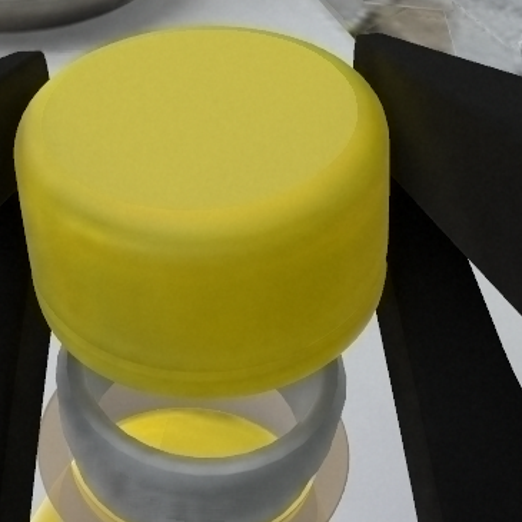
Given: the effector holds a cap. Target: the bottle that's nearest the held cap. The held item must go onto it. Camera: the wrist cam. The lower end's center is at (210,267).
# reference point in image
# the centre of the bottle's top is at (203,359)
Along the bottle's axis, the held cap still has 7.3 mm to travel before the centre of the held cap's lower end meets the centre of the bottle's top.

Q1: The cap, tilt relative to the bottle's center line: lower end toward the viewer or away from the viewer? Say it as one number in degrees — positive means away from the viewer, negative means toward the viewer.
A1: -1.3
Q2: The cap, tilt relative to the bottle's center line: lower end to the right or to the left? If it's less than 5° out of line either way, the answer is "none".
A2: right
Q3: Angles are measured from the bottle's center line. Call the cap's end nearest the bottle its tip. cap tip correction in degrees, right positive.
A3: -6.9
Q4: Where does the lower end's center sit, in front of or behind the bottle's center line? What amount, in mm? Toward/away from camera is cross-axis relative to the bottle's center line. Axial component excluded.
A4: 5.0 mm behind
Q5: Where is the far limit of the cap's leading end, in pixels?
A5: (221,162)
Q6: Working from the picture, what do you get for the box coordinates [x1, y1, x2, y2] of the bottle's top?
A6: [62, 260, 341, 477]
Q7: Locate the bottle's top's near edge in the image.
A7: (191,478)
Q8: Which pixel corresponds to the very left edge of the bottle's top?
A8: (63,341)
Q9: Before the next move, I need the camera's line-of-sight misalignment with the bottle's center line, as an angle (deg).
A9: 36.9
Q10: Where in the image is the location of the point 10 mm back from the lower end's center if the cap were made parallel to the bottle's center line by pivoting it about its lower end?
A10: (218,186)
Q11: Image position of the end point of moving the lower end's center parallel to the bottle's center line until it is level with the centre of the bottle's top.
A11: (205,318)
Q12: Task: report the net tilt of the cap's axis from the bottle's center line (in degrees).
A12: 7.0
